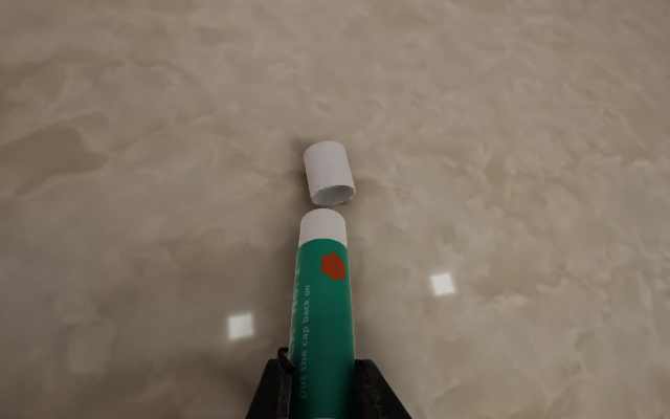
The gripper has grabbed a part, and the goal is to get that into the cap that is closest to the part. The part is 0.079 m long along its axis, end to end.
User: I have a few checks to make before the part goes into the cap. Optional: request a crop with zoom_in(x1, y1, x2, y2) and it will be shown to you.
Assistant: zoom_in(180, 139, 460, 419)
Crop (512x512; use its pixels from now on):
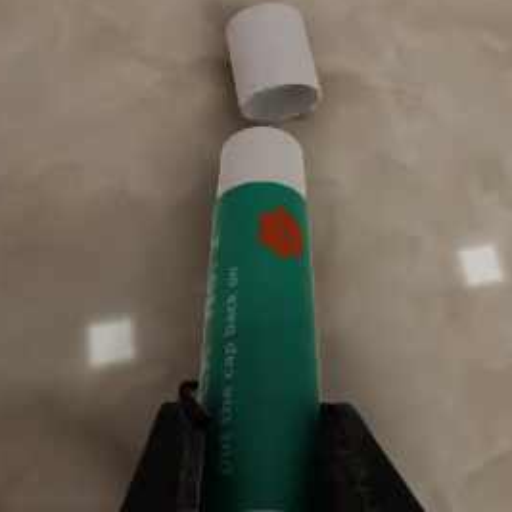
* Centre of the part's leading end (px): [262, 154]
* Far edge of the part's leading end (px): [265, 181]
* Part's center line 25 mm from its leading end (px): [261, 250]
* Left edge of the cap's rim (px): [242, 110]
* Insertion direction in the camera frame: [-0.20, -0.91, 0.37]

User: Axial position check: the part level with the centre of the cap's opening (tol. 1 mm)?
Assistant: No
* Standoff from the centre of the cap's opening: 12.8 mm
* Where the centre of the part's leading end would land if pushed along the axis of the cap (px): [251, 103]
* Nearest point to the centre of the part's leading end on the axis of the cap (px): [291, 153]
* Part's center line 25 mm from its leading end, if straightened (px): [284, 267]

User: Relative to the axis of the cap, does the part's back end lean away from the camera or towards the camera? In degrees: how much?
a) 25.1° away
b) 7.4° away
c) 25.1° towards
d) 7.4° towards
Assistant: c

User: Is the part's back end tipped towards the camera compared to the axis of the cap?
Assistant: Yes

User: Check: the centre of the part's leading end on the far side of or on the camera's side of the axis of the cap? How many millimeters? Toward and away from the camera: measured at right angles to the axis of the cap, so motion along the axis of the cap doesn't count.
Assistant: 3.2 mm to the camera's side

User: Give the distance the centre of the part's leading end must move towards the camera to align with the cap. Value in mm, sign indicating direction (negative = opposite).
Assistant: -3.2

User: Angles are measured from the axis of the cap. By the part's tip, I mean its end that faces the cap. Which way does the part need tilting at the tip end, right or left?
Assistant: Left
